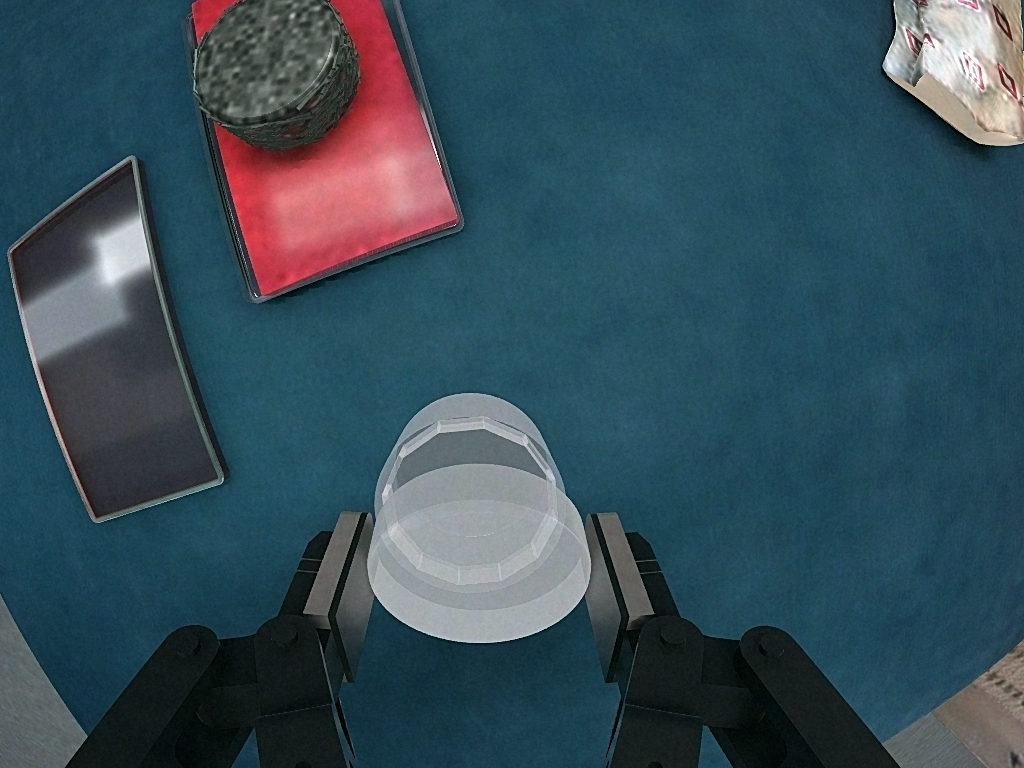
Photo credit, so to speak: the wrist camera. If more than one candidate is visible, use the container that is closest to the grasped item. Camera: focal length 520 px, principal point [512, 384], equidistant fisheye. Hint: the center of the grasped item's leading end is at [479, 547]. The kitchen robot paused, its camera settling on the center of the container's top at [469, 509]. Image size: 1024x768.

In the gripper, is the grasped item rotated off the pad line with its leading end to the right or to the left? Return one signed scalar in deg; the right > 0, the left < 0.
0
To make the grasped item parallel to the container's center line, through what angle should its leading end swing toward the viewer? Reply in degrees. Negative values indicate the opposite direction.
-19
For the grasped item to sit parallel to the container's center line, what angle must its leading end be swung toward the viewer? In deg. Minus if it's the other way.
-19
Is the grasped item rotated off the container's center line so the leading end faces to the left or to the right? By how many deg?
right, 1 deg
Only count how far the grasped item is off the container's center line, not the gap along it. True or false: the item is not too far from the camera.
False
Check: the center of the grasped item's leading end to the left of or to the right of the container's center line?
right
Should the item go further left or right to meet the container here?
left
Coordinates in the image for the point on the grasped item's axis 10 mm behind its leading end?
[479, 576]
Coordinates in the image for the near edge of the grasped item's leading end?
[479, 463]
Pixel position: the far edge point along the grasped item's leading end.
[479, 610]
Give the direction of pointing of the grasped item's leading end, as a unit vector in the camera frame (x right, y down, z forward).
[-0.05, -0.47, 0.88]
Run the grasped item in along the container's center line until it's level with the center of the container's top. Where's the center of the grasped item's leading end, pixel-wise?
[478, 532]
